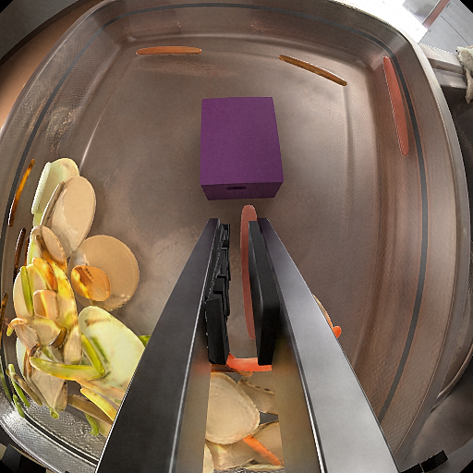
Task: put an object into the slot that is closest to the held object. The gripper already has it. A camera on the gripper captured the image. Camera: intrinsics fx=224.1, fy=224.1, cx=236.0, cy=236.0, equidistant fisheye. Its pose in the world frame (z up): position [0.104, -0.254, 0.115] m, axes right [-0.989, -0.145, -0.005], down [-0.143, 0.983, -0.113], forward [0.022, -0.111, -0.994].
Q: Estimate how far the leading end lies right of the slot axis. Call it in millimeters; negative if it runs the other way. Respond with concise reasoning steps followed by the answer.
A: Leading end at (248, 204), slot at (236, 188)
Gap along the axis ≈ 7.9 mm
Pushed straight in, it lands at (247, 186)
Its miss has a component of 11.0 px right
Scale that way ≈ 2.42 px/mm
Offset = 11.0 / 2.42 = 4.5 mm
Final answer: 4.5
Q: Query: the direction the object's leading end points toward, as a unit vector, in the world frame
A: [0.19, -0.98, 0.02]
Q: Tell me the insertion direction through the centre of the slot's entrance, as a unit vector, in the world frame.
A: [0.18, -0.98, 0.00]
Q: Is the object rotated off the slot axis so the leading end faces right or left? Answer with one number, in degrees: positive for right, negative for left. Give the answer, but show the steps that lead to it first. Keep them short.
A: Leading end at (248, 204)
50 mm back along its center line: (254, 328)
If it were straight, that would be at (253, 329)
The difference has a component of 1.2 px right
At about 2.5 px/mm, that's 1.2 / 2.5 = 0.5 mm
Its back end leans asin(0.5 / 50) = 1° that way, so its leading end points left
Final answer: -1
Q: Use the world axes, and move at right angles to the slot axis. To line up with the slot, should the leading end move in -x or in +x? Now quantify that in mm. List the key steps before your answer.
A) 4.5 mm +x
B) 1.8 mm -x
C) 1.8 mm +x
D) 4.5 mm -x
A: Move right ≈ -4.6 mm, along [-0.98, -0.18, 0.03]
Move away from the camera ≈ 1.4 mm, along [-0.03, -0.01, -1.00]
x: -4.6 × -0.98 + 1.4 × -0.03 = 4.5 mm
Final answer: A
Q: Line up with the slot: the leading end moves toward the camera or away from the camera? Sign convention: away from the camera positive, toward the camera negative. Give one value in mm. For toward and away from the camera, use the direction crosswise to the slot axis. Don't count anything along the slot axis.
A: 1.4
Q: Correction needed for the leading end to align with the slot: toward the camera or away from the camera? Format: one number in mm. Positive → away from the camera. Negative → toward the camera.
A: 1.4
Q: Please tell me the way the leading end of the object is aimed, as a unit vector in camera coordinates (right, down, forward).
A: [-0.05, -0.99, 0.09]
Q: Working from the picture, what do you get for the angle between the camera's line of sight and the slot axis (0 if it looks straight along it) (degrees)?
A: 71 deg
